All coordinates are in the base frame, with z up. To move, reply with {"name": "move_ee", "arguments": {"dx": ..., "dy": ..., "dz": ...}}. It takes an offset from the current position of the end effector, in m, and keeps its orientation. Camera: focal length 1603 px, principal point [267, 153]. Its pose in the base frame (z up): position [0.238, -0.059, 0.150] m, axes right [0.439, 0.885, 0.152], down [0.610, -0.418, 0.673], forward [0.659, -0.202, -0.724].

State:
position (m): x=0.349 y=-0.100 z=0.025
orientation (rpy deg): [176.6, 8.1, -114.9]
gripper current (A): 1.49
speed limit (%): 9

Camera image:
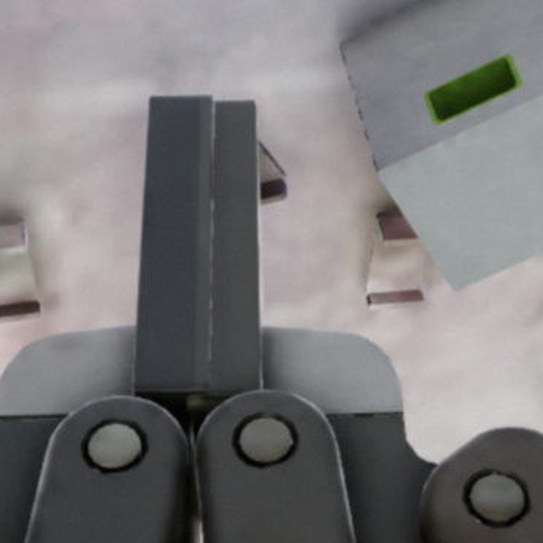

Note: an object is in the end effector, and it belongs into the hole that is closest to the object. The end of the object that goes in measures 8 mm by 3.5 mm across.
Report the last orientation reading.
[176.6, 8.1, -114.9]
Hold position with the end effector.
{"name": "move_ee", "arguments": {"dx": 0.000, "dy": 0.000, "dz": 0.000}}
